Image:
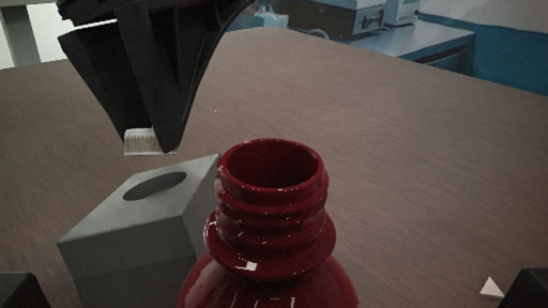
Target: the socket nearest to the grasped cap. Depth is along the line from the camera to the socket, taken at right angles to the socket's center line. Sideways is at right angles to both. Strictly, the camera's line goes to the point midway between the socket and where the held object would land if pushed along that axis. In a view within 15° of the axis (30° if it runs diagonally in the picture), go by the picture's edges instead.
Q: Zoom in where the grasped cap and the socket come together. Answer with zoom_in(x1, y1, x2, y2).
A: zoom_in(100, 130, 220, 250)
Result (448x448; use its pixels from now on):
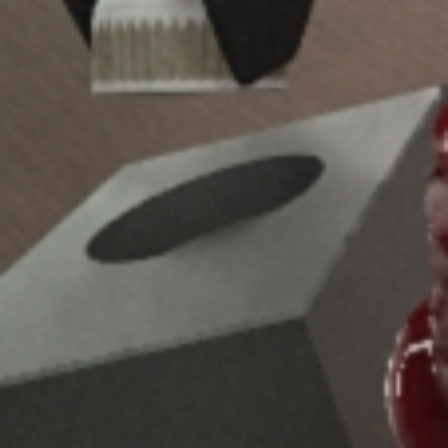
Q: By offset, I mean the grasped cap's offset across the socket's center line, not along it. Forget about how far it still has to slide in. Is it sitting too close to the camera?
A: No
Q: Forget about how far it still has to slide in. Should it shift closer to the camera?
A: Yes
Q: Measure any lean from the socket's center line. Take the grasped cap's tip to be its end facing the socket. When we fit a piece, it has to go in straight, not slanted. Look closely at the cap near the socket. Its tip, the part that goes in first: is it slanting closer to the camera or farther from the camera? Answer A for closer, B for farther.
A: A
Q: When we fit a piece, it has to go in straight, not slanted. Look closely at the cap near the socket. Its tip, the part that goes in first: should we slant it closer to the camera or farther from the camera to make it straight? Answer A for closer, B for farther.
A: B
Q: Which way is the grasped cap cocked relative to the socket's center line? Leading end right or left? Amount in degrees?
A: Left, 19.1°
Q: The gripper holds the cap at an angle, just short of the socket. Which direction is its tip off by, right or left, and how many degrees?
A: Left, 19.1 degrees
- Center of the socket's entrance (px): (207, 205)
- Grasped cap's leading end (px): (192, 93)
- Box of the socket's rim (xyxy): [85, 154, 324, 263]
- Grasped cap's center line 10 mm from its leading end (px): (191, 30)
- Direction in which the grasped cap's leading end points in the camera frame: [0.02, 1.00, -0.01]
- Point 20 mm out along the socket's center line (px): (158, 79)
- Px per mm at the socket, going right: 7.1
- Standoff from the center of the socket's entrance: 11.7 mm
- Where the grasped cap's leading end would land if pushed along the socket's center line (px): (217, 159)
